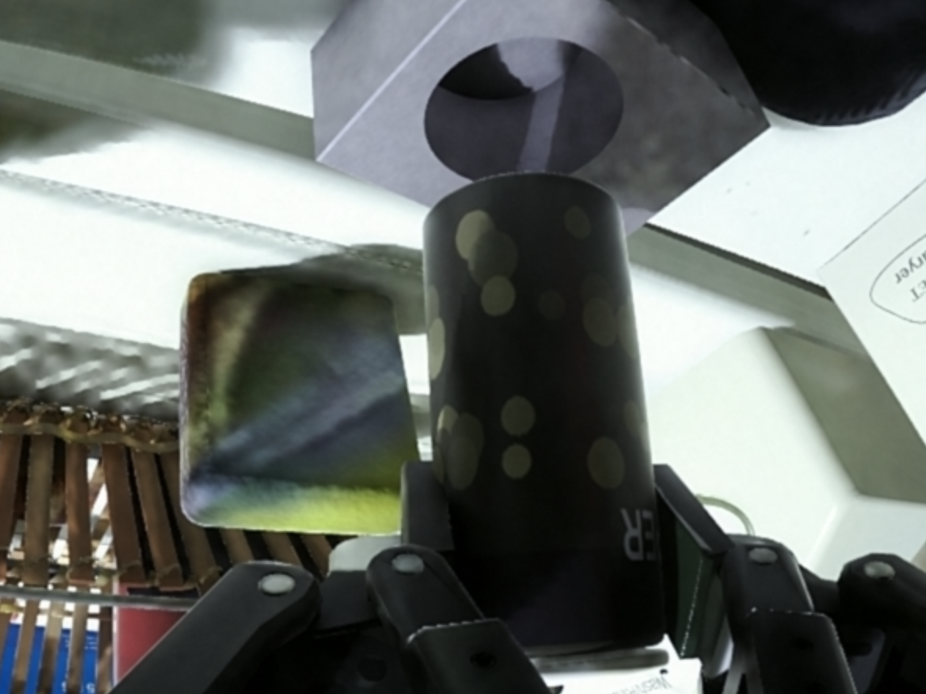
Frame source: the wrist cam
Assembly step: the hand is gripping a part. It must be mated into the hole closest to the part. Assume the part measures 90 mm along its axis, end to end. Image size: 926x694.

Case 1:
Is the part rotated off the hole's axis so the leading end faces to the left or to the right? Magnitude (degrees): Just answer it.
right, 6°
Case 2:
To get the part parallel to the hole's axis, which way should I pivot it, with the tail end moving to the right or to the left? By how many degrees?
right, 6°
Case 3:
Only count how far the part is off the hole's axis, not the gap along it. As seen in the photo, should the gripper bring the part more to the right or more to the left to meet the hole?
It should bring it more to the right.
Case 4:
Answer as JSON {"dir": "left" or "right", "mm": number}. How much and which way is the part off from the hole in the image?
{"dir": "left", "mm": 6}
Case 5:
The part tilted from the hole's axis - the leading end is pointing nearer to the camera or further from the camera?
nearer
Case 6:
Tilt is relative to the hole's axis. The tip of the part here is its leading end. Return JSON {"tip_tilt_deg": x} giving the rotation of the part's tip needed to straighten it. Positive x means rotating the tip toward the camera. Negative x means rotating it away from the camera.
{"tip_tilt_deg": -14}
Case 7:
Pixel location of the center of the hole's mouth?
(525, 117)
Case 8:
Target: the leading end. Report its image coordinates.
(520, 215)
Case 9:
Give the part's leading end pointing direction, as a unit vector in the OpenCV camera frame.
[-0.06, -0.96, 0.28]
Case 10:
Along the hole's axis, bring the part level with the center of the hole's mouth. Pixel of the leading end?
(497, 124)
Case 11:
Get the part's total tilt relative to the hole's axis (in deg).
15°
